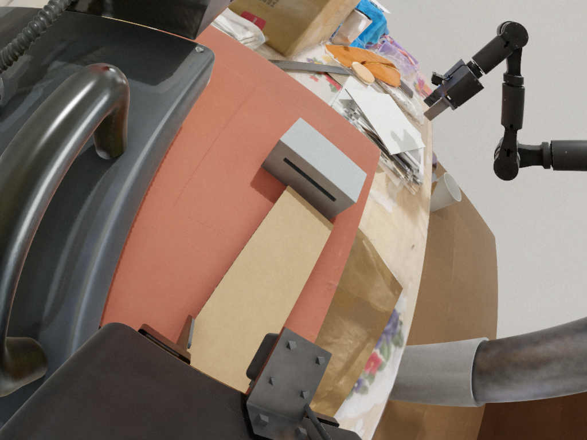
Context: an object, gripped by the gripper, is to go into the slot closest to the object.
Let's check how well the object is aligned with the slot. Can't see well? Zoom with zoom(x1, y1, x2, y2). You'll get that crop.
zoom(140, 110, 470, 440)
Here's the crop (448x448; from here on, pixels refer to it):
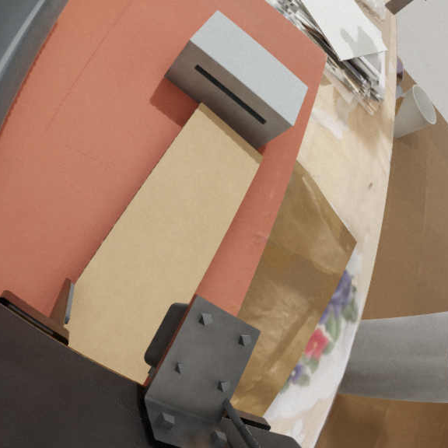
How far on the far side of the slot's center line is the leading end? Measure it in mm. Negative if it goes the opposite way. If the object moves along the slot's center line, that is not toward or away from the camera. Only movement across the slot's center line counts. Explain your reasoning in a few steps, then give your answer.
Leading end at (232, 130), slot at (231, 94)
Gap along the axis ≈ 10.9 mm
Pushed straight in, it lands at (238, 121)
Its miss has a component of 19.1 px away from the camera
Scale that way ≈ 0.94 px/mm
Offset = 19.1 / 0.94 = 20.3 mm
=> 20.3
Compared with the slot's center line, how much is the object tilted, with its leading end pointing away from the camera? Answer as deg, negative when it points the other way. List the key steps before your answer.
Leading end at (232, 130)
50 mm back along its center line: (201, 183)
If it were straight, that would be at (203, 183)
The difference has a component of 0.8 px away from the camera
At about 0.77 px/mm, that's 0.8 / 0.77 = 1.0 mm
Its back end leans asin(1.0 / 50) = 1° that way, so its leading end points towards the camera
=> -1
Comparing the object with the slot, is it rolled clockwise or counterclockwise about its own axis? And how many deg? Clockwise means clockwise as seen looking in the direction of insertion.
clockwise, 3 degrees
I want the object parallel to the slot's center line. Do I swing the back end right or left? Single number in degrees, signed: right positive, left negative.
1
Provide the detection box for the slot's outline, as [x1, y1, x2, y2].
[194, 64, 267, 124]
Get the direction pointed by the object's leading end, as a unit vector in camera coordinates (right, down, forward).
[0.44, -0.70, 0.56]
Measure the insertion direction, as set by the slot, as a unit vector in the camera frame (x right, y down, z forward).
[0.42, -0.70, 0.58]
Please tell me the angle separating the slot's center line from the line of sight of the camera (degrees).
45 degrees
